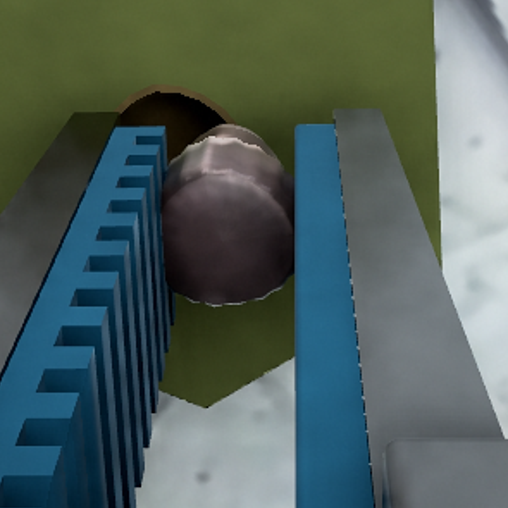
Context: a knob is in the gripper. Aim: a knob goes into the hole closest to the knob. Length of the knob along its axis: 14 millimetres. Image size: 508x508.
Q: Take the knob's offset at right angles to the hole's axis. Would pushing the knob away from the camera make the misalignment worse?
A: No

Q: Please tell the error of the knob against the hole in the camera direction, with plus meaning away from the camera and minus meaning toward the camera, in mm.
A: -3.6 mm

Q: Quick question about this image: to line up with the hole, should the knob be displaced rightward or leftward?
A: It should be displaced leftward.

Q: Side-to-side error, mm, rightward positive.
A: 5.3 mm

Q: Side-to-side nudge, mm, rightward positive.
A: -5.3 mm
